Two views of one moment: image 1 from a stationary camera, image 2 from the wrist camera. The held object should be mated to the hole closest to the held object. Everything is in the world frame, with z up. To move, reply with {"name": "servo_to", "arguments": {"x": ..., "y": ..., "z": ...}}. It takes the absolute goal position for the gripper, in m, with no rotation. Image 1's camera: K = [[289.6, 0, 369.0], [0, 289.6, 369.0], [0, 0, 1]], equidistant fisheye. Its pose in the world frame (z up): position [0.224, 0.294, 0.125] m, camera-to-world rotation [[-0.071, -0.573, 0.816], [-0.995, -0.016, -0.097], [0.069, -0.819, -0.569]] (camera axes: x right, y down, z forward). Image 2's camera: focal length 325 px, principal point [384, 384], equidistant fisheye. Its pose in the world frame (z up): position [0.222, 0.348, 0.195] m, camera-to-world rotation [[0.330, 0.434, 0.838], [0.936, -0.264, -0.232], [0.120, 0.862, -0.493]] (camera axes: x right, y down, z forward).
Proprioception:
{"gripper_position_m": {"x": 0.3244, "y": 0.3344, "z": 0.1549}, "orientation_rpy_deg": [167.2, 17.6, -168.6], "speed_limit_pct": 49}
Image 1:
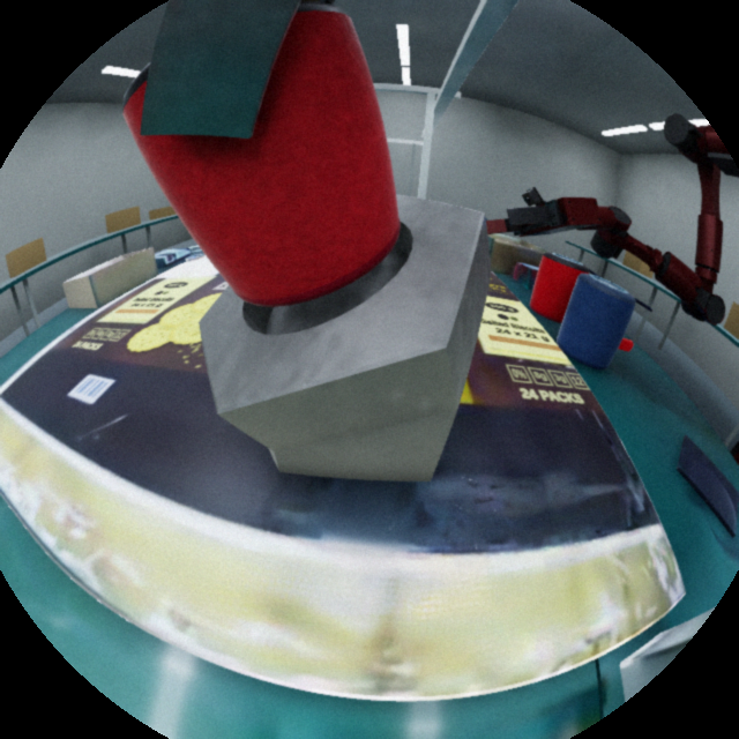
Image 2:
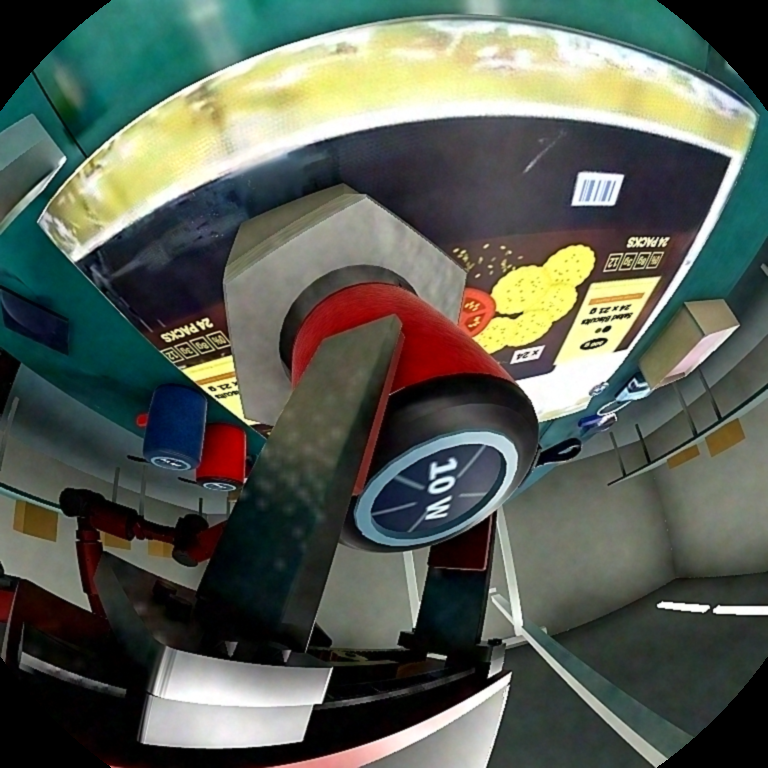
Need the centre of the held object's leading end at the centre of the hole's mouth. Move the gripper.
{"name": "servo_to", "arguments": {"x": 0.3214, "y": 0.3307, "z": 0.1474}}
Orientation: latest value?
[167.2, 17.6, -168.6]
